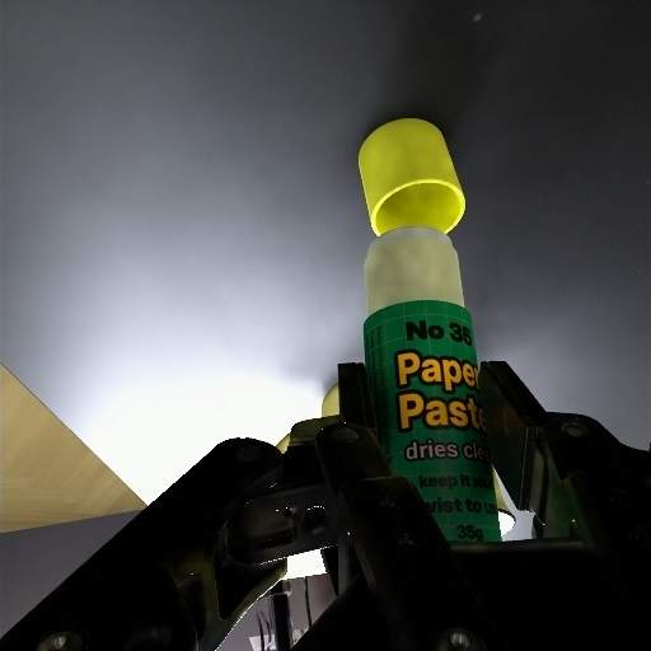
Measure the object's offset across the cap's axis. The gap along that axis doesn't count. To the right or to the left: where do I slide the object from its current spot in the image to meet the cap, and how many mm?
To the right, 5.2 mm
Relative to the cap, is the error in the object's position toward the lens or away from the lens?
Toward the lens
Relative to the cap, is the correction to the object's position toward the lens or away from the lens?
Away from the lens
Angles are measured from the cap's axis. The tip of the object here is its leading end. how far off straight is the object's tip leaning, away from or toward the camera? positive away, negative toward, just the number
-7°
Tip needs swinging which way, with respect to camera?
Away from the camera.
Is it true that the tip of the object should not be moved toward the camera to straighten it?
Yes
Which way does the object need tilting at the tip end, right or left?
Left
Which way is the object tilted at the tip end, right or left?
Right
